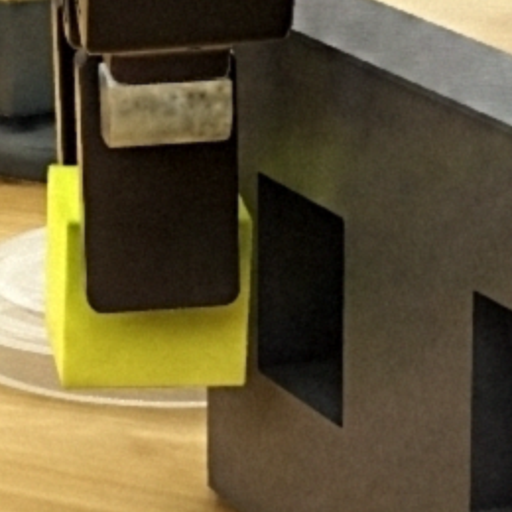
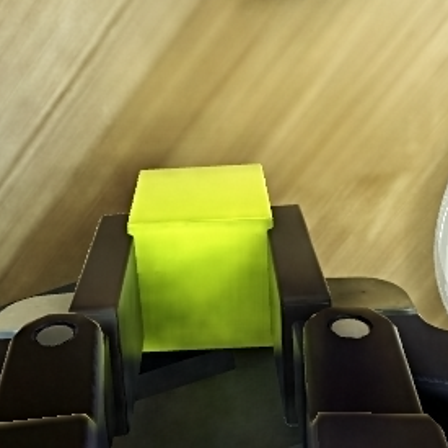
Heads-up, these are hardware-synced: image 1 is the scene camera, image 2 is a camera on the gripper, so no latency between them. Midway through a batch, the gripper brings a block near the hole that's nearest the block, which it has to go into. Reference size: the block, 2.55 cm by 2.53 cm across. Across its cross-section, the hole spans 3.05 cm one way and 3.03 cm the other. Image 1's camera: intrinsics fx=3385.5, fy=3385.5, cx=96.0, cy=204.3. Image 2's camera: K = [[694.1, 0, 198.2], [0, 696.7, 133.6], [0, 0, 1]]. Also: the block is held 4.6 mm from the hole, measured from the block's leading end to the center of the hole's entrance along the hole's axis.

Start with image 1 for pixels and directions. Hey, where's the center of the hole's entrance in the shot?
(299, 297)
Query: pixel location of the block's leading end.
(235, 272)
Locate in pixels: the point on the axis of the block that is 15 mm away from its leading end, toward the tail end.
(133, 274)
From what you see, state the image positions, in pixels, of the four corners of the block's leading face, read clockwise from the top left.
(225, 161), (253, 219), (245, 386), (218, 321)
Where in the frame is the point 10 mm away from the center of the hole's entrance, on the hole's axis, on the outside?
(234, 304)
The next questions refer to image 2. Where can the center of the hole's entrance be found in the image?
(156, 345)
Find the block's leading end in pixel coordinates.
(207, 311)
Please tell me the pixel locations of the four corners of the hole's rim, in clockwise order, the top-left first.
(91, 327), (217, 285), (236, 368), (81, 418)
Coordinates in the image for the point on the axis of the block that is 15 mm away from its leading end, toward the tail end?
(203, 245)
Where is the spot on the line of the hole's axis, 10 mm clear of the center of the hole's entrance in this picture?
(140, 305)
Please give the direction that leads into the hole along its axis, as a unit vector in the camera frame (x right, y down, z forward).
[0.30, 0.90, 0.31]
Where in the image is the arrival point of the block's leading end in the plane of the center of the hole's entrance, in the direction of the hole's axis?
(214, 329)
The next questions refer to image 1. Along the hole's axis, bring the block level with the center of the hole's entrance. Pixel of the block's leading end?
(264, 269)
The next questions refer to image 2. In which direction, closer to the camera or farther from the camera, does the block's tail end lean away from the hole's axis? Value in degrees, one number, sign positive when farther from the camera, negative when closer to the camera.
-3
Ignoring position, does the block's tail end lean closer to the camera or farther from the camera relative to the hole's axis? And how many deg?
3° closer
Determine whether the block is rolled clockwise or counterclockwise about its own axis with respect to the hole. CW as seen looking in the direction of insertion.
clockwise
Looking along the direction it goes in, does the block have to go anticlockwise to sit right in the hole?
Yes
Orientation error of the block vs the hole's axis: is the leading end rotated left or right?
left
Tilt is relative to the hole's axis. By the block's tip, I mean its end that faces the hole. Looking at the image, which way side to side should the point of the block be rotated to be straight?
Right
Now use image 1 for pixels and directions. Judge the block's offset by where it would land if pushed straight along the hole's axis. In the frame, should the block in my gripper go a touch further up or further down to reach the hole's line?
down
